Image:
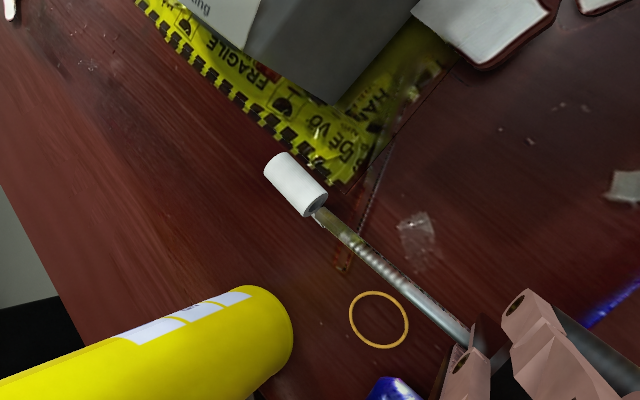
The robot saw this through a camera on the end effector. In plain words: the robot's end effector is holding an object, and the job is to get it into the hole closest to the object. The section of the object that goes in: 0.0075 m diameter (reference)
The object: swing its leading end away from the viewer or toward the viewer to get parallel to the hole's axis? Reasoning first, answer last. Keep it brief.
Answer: If it were straight, the object would be seen about 74° from end-on
It's seen about 68° from end-on
Its tail end leans 74 - 68 = 6° toward the viewer, so its leading end points away from the viewer
=> toward

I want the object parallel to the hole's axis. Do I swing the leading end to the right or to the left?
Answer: right

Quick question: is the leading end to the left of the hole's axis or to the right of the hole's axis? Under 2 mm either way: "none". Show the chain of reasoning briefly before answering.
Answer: Leading end at (319, 212), hole at (315, 205)
Gap along the axis ≈ 4.0 mm
Pushed straight in, it lands at (314, 206)
Its miss has a component of 2.1 px to the left
Scale that way ≈ 2.02 px/mm
Offset = 2.1 / 2.02 = 1.0 mm
=> none

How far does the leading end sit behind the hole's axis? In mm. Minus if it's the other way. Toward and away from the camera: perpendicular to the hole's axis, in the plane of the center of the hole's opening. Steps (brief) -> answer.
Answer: Leading end at (319, 212), hole at (315, 205)
Gap along the axis ≈ 4.0 mm
Pushed straight in, it lands at (314, 206)
Its miss has a component of 0.2 px away from the viewer
Scale that way ≈ 0.59 px/mm
Offset = 0.2 / 0.59 = 0.3 mm
=> 0.3

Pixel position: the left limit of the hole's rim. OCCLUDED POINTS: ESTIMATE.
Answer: (308, 212)

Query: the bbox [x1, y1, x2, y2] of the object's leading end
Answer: [314, 206, 325, 218]

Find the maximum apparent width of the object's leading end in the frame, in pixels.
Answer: 15

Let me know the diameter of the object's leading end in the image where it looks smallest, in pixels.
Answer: 6

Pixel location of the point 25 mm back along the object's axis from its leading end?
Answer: (358, 244)

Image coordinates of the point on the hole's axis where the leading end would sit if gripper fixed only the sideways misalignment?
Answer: (321, 210)
